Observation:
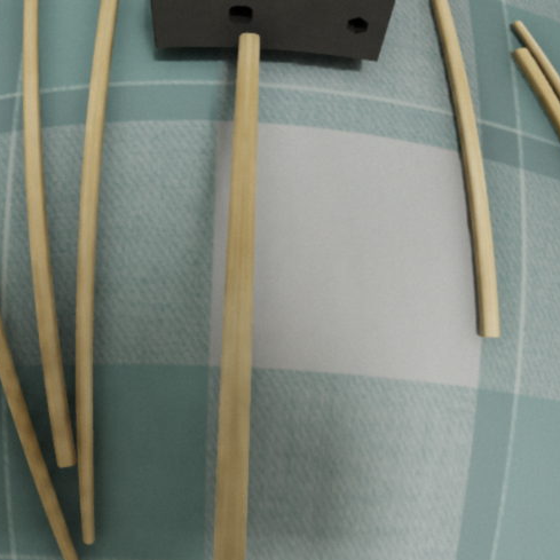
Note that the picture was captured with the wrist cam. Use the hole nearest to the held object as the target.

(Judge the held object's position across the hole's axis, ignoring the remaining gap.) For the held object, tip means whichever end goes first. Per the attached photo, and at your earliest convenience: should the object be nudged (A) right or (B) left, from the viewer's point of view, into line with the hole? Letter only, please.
B
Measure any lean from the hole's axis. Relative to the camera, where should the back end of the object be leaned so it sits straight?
Away from the camera
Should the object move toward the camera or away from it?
toward
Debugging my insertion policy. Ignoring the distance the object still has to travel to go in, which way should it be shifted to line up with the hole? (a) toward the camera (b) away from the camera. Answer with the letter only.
a
